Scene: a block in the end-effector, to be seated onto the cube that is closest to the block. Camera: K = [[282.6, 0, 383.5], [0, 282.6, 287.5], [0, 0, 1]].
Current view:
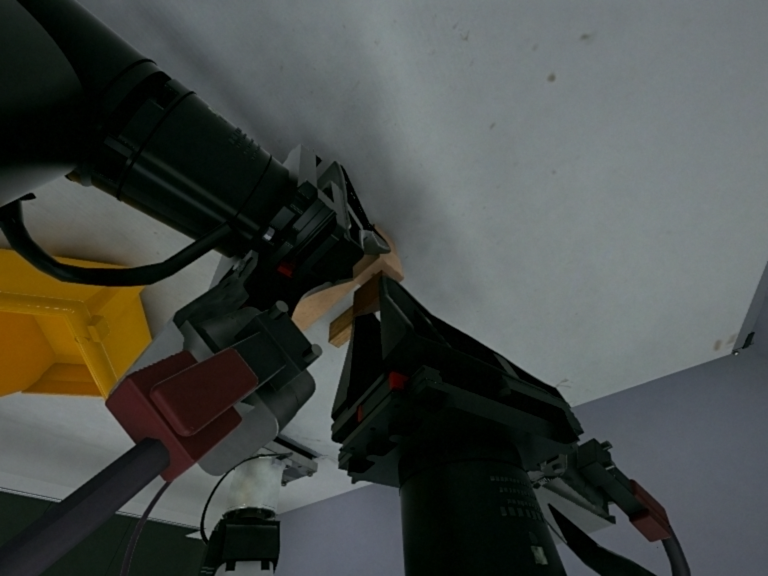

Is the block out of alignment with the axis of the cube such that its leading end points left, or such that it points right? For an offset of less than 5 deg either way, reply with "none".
none

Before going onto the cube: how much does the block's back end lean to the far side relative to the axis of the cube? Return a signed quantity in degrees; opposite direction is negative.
-0.5

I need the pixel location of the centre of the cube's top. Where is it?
(379, 279)

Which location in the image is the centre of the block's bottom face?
(380, 291)

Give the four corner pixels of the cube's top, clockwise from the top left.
(352, 280), (380, 256), (405, 278), (378, 300)

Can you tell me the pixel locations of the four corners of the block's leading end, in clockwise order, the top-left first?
(353, 291), (381, 268), (406, 290), (378, 310)

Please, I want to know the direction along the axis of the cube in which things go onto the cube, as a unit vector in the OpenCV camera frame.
[-0.10, -0.61, 0.79]

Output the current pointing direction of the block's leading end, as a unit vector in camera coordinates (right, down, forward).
[-0.05, -0.61, 0.79]

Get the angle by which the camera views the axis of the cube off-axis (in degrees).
36.3 deg

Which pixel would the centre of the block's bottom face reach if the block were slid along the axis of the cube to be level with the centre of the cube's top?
(378, 279)
